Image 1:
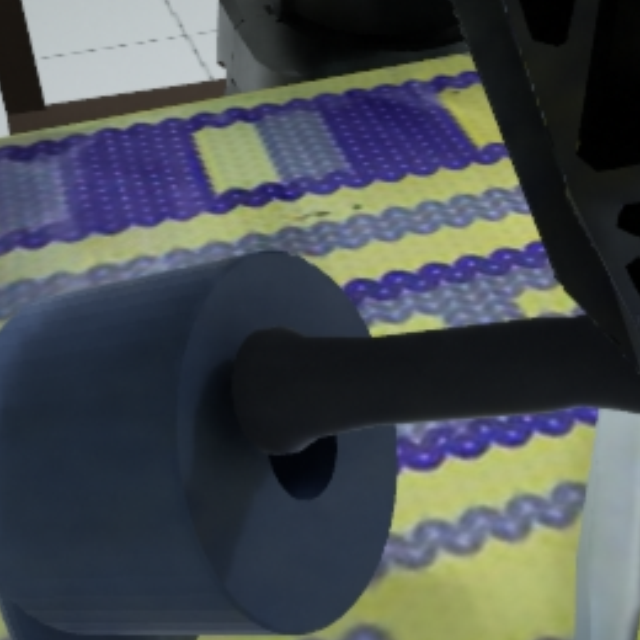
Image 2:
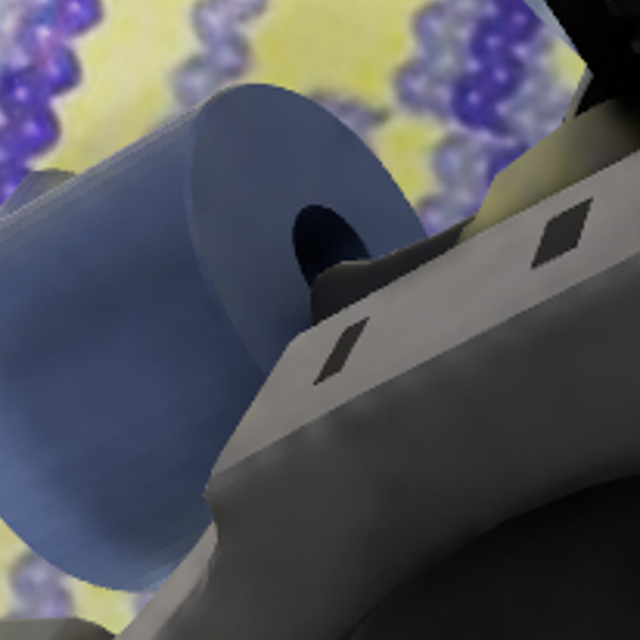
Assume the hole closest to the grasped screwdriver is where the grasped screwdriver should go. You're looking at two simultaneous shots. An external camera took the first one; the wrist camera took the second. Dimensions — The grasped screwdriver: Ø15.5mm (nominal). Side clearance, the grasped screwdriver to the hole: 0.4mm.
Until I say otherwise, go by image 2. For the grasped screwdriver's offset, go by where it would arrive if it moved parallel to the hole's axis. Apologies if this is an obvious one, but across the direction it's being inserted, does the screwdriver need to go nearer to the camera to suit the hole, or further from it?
further

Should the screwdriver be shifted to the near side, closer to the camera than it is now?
No

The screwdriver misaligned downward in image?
Yes
